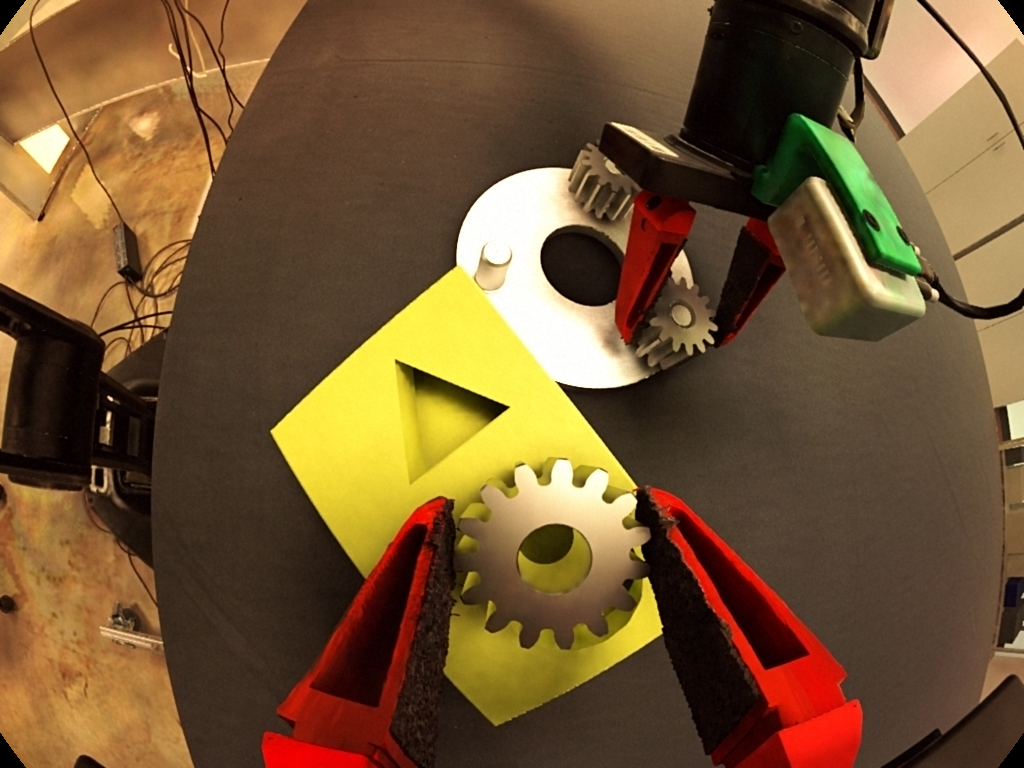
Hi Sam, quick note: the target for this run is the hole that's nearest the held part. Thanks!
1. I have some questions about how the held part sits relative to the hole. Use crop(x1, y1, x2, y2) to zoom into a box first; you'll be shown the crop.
crop(320, 320, 740, 740)
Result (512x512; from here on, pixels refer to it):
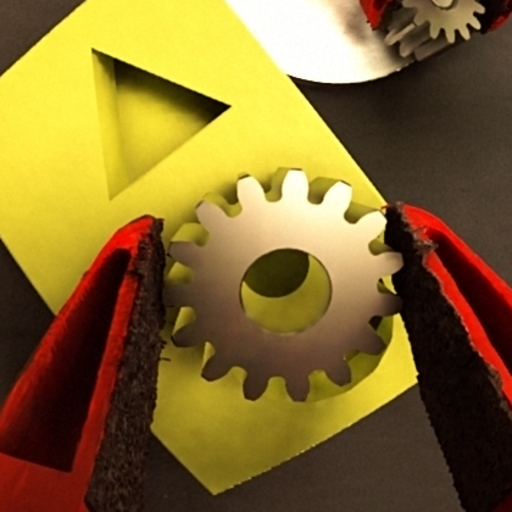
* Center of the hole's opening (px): (302, 326)
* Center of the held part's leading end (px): (274, 264)
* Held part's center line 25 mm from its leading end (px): (286, 292)
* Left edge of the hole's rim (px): (210, 319)
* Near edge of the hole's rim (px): (309, 238)
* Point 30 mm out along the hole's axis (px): (302, 387)
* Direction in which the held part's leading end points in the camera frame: [0.00, 0.16, 0.99]
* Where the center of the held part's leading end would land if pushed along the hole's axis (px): (276, 255)
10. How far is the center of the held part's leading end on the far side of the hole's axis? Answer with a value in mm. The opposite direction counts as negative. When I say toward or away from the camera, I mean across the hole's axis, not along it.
-17.2
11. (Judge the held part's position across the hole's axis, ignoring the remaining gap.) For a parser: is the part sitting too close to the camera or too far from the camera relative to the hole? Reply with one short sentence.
It is too close to the camera.
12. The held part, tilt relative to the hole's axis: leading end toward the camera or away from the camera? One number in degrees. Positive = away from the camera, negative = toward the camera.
5
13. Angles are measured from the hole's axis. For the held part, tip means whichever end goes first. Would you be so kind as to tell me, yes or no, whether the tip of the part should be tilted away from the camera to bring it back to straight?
No
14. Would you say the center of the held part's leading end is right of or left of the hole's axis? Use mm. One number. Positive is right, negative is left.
-7.4
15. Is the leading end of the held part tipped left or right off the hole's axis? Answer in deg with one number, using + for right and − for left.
-7
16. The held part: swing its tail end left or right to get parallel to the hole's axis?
Left
